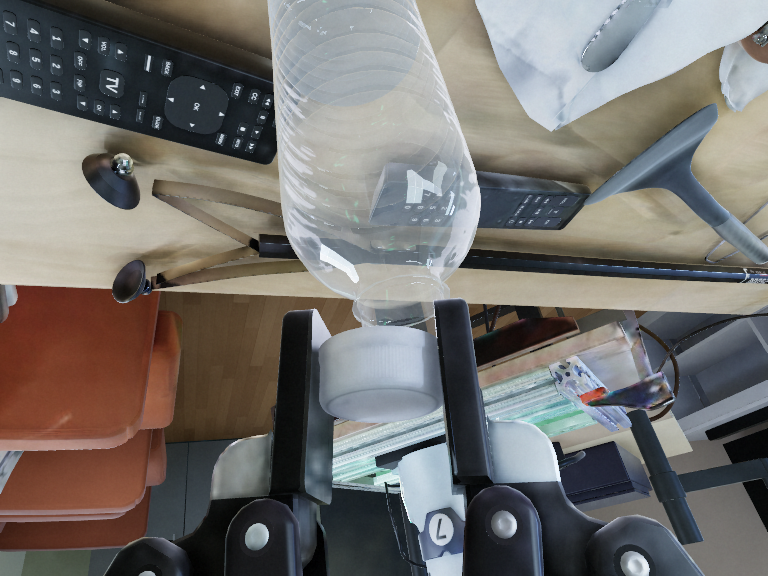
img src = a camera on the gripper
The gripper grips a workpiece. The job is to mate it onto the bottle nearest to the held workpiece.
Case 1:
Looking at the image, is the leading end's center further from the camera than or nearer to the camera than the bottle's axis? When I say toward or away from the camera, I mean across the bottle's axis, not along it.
nearer
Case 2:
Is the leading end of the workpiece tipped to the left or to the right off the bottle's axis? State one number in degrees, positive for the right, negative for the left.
7
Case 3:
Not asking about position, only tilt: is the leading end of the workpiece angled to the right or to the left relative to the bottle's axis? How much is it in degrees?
7° right
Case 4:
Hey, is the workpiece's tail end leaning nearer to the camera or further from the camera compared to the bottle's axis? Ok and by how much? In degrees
1° further
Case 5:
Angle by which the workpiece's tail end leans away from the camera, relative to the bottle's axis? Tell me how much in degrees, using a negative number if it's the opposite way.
1
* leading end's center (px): [381, 353]
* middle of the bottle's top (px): [402, 307]
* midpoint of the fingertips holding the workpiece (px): [381, 321]
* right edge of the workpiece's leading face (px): [445, 348]
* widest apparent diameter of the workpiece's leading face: 127 px
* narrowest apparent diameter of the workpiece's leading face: 51 px
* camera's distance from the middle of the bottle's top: 13.5 cm
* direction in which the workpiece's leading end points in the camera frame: [-0.03, -0.86, 0.51]
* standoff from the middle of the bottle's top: 20.5 mm
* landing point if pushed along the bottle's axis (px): [368, 277]
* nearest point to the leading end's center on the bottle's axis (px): [416, 376]
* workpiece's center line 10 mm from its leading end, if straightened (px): [388, 395]
